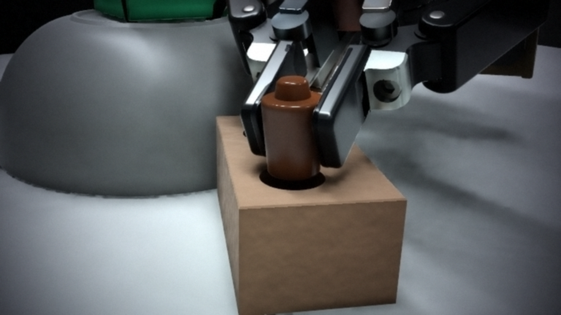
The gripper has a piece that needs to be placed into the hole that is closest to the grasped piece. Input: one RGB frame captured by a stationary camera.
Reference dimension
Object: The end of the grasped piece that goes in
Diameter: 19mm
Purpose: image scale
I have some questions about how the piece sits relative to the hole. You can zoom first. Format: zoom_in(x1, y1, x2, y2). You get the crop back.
zoom_in(190, 50, 370, 230)
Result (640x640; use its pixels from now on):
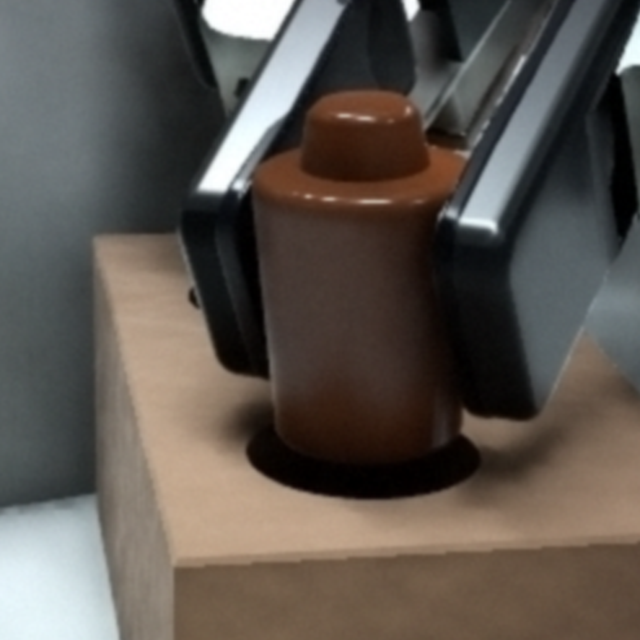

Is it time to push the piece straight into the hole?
Not yet. Tilt the piece's tail end 3° to the right, pivoting on its leading end. Shift the piece 1.9 mm toward the viewer. Then push it straight in.
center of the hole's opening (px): (363, 452)
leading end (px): (369, 426)
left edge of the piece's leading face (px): (275, 427)
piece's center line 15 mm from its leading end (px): (366, 269)
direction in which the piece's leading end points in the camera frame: [0.03, 0.93, 0.37]
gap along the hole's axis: 1.7 mm
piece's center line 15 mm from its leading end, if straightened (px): (374, 267)
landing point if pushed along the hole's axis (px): (368, 444)
